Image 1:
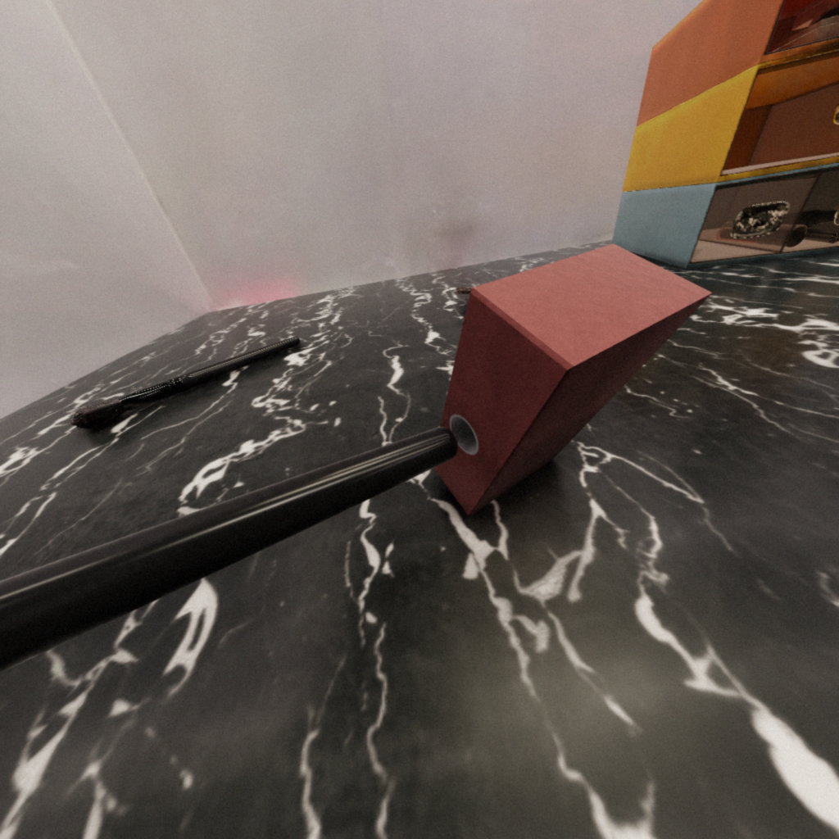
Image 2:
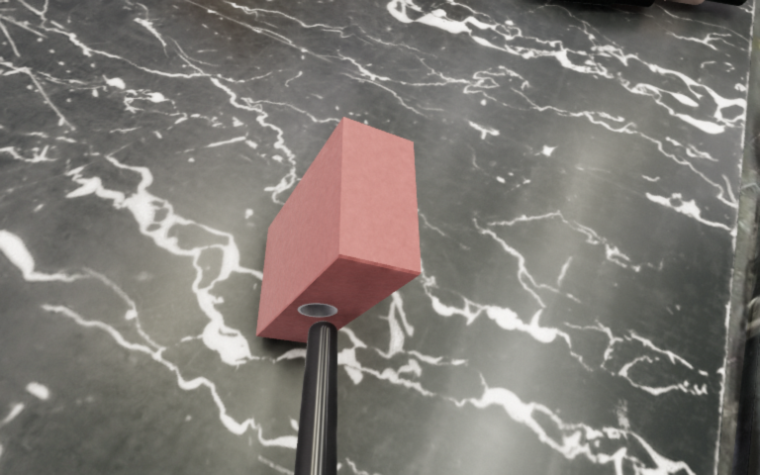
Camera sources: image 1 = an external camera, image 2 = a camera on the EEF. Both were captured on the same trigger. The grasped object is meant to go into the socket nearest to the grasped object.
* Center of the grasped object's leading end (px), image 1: (453, 439)
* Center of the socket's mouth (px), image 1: (463, 434)
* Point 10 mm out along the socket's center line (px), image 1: (434, 450)
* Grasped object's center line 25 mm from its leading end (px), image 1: (365, 476)
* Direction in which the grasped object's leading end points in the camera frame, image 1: [0.85, -0.30, 0.43]
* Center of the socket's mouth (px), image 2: (317, 310)
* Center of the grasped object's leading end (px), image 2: (323, 322)
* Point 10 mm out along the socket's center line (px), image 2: (316, 341)
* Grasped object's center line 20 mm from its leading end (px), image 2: (320, 387)
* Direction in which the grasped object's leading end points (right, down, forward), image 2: [-0.03, -0.81, 0.59]
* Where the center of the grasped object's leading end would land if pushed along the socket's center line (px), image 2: (324, 308)
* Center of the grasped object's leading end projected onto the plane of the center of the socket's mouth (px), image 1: (467, 431)
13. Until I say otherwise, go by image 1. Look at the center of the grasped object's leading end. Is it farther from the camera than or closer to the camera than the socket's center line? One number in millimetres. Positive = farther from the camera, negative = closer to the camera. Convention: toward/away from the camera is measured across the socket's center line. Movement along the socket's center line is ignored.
-3.0
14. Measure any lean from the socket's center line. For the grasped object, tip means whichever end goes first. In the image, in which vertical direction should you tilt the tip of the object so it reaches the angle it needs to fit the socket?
Up
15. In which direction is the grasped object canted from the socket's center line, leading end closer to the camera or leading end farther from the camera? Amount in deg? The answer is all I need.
5° farther
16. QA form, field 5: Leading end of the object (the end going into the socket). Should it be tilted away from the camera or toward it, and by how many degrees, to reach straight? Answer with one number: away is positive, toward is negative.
-5°
